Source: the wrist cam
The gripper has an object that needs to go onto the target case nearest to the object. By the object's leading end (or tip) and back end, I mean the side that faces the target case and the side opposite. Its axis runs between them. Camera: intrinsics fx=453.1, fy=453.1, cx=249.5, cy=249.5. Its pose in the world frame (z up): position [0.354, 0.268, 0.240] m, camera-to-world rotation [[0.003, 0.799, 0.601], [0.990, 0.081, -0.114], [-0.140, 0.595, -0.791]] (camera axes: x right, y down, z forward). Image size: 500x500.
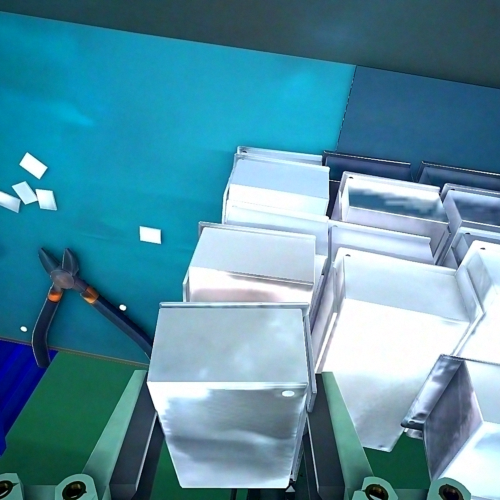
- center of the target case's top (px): [240, 358]
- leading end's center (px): [236, 376]
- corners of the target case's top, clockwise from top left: [179, 267], [313, 285], [286, 427], [186, 411]
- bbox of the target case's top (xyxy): [179, 267, 313, 427]
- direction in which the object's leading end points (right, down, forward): [0.00, -0.72, 0.70]
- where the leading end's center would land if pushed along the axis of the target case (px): [241, 354]
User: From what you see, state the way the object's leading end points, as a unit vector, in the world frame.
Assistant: [-0.15, -0.14, -0.98]
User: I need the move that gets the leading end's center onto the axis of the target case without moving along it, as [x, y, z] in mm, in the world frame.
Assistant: [2.5, -0.5, 0.0]
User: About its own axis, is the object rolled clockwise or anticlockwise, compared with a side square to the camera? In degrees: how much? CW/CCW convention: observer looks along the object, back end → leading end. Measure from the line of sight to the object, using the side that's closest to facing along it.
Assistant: 2° anticlockwise
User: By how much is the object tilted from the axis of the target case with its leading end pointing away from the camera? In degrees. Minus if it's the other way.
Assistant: -8
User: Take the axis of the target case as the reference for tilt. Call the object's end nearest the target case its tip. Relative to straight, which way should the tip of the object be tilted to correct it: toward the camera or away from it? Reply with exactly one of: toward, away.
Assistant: away
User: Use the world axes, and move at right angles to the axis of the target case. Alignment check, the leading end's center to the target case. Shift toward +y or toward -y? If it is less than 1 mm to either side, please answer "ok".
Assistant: ok
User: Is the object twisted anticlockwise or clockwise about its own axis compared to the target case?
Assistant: anticlockwise
